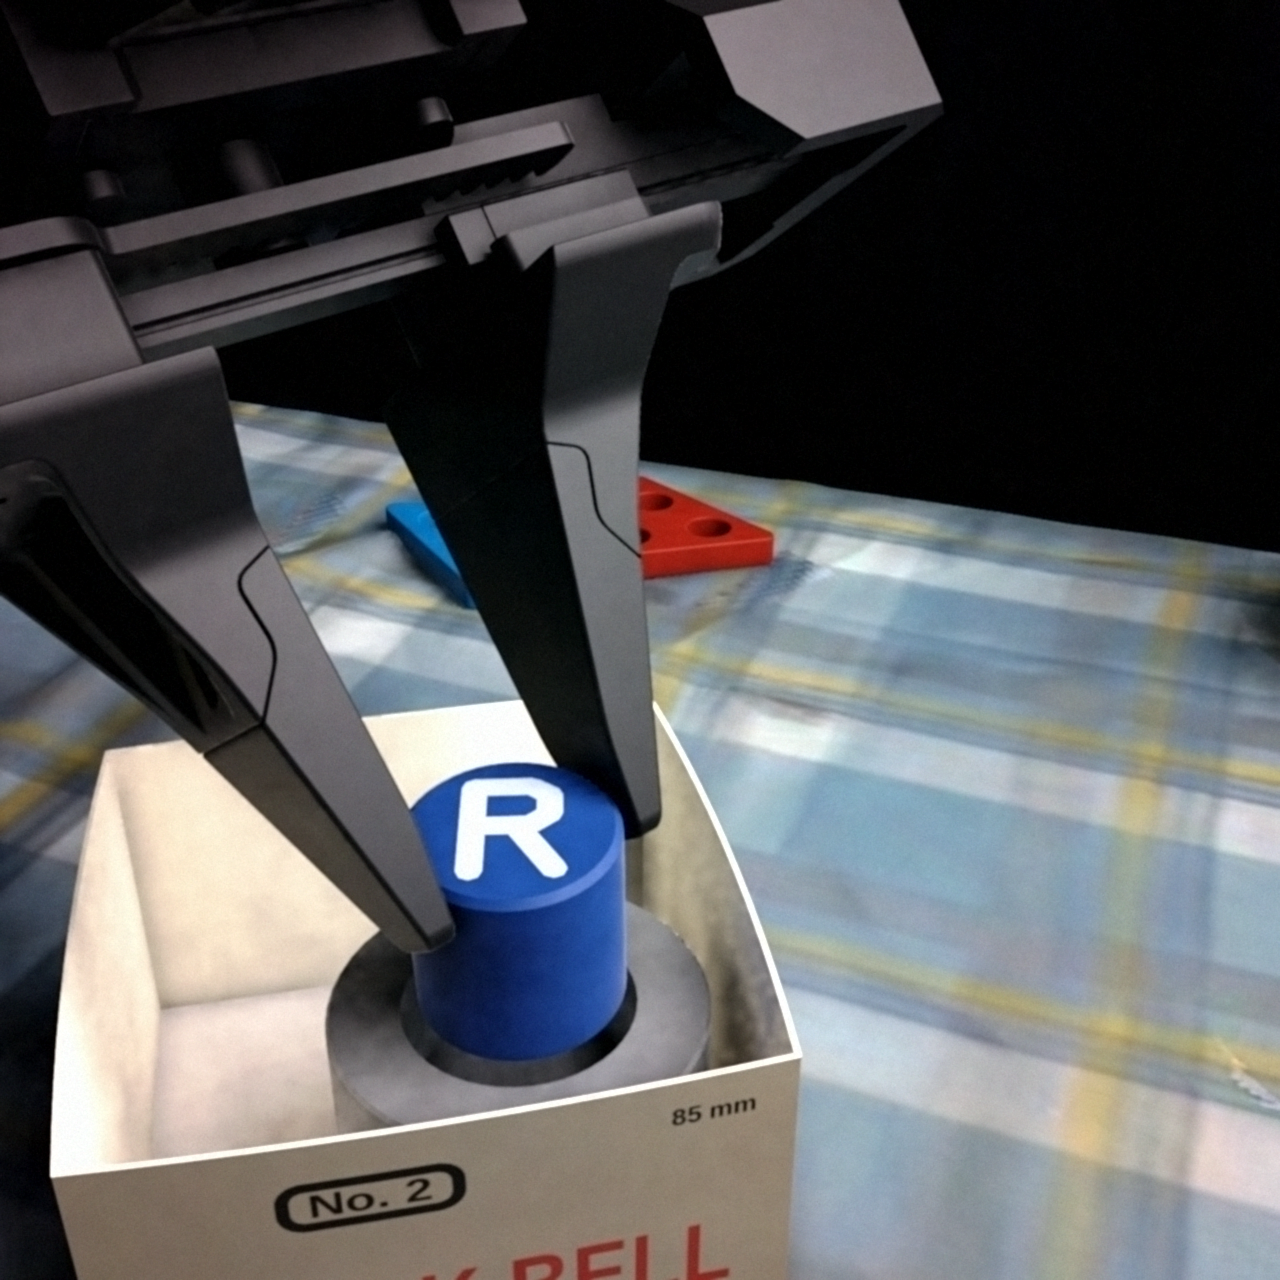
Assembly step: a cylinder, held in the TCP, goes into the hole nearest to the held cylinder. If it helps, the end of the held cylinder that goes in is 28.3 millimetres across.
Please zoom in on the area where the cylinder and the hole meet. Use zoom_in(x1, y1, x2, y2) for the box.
zoom_in(310, 690, 820, 1200)
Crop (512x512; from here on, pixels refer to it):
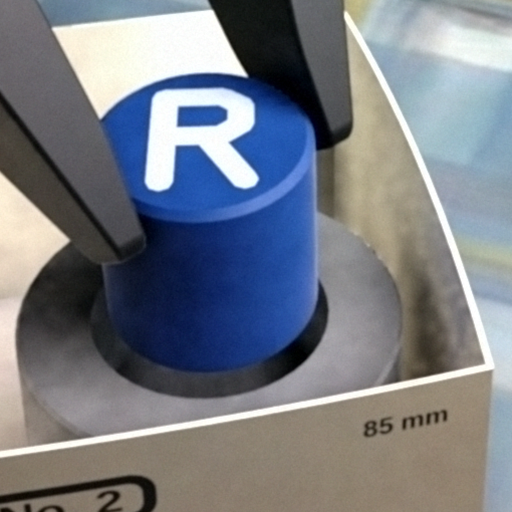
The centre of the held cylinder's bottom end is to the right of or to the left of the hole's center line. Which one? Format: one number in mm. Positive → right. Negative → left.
0.5
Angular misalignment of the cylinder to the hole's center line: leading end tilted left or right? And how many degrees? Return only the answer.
1° right
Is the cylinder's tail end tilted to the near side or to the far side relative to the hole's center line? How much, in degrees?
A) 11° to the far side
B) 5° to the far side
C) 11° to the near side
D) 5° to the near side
D
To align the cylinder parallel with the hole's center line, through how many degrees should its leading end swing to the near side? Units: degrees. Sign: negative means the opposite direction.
5
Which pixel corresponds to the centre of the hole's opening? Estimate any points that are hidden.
(210, 311)
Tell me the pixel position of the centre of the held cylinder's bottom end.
(213, 296)
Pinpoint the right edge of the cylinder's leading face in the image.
(317, 288)
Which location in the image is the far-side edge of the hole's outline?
(206, 234)
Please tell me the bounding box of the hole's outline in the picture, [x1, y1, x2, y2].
[90, 235, 328, 398]
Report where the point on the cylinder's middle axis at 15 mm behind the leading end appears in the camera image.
(207, 216)
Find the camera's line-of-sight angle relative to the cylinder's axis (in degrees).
43
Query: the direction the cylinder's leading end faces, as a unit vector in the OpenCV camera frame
[0.01, 0.82, 0.57]
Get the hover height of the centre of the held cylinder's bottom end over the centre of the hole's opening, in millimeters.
2.7
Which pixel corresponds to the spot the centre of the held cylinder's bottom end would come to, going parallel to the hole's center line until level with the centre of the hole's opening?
(213, 311)
